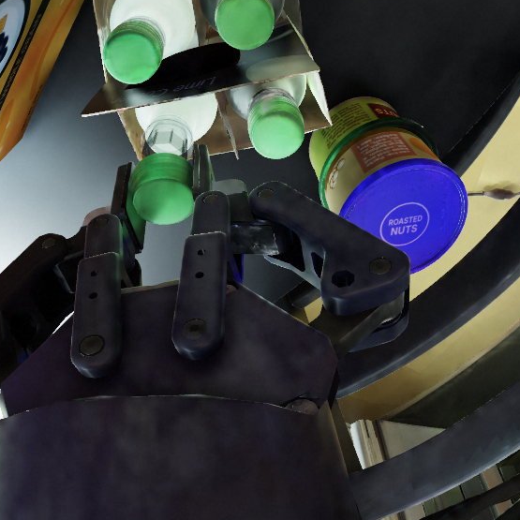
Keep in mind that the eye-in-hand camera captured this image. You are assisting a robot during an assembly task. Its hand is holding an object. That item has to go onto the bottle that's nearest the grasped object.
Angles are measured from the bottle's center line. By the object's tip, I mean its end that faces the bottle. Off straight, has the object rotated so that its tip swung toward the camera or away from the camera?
Toward the camera
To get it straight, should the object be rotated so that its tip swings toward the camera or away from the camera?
Away from the camera
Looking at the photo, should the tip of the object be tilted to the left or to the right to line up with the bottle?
To the right.
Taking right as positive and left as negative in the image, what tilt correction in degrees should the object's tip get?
7.9°
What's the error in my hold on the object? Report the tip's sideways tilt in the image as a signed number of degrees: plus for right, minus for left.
-7.9°
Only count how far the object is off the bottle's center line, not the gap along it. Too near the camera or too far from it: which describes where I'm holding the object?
Too near the camera.
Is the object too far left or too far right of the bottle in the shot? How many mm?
Right, 1 mm
